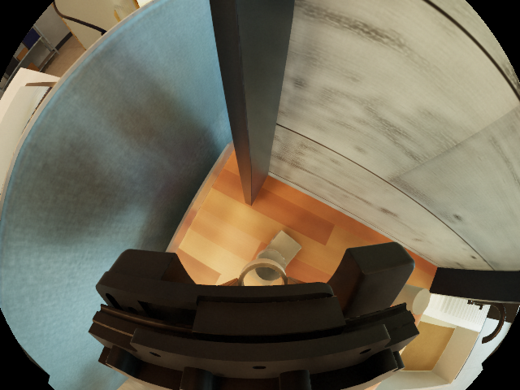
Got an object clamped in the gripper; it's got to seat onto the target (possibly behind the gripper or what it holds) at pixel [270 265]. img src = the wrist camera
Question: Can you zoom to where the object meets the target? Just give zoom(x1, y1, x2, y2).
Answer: zoom(210, 240, 310, 340)
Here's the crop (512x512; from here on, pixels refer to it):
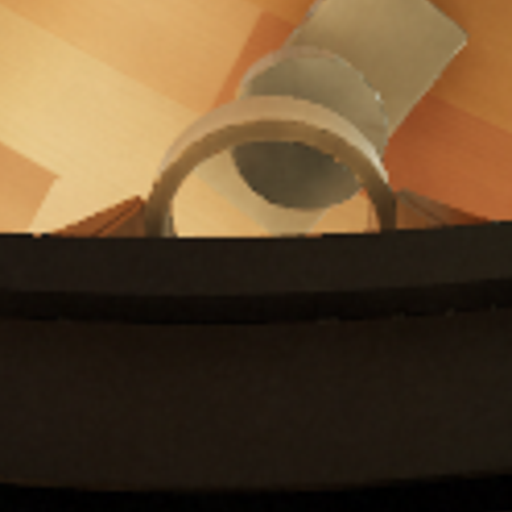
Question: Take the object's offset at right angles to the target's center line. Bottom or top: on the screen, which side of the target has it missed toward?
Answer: bottom
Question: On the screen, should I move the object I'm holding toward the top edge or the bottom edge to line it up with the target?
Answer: top
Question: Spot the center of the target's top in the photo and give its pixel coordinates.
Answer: (308, 134)
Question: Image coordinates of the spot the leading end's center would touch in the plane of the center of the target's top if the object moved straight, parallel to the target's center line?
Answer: (269, 194)
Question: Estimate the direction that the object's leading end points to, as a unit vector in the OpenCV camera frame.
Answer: [0.01, 0.09, 1.00]
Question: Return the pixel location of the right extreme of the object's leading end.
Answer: (389, 206)
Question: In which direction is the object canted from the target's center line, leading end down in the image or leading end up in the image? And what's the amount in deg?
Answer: 7° up
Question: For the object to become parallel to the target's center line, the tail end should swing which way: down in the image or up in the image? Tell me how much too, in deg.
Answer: 7° up
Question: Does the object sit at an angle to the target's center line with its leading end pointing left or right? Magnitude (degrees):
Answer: 0°
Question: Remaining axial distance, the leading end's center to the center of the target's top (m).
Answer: Hard to tell from nearly end-on: about 0.0000 to 0.0180 m. A look from the side would settle it.
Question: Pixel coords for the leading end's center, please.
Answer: (270, 209)
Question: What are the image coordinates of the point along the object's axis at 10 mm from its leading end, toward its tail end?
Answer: (271, 230)
